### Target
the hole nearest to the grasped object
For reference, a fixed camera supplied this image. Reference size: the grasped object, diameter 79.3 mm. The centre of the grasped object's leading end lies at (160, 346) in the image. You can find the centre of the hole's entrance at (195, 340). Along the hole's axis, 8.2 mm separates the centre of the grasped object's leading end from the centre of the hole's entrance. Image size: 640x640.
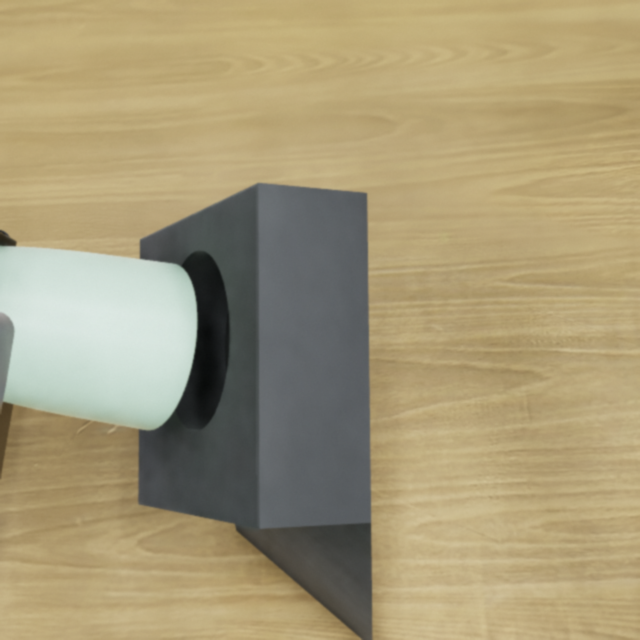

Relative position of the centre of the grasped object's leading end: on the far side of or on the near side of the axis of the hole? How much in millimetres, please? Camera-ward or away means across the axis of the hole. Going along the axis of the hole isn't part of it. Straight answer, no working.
Far side, 24.6 mm
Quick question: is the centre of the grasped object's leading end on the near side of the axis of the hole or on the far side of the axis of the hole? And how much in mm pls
Far side, 24.6 mm
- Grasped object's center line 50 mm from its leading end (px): (56, 329)
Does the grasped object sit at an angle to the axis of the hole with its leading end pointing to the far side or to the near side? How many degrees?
Far side, 5 degrees
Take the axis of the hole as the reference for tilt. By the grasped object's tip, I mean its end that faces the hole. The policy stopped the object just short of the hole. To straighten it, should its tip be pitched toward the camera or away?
Its tip should be pitched toward the camera.
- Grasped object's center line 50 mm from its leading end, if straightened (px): (52, 343)
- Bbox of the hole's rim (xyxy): [165, 250, 229, 431]
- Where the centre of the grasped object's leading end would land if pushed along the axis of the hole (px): (176, 346)
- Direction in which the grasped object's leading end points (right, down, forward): [0.85, 0.16, 0.51]
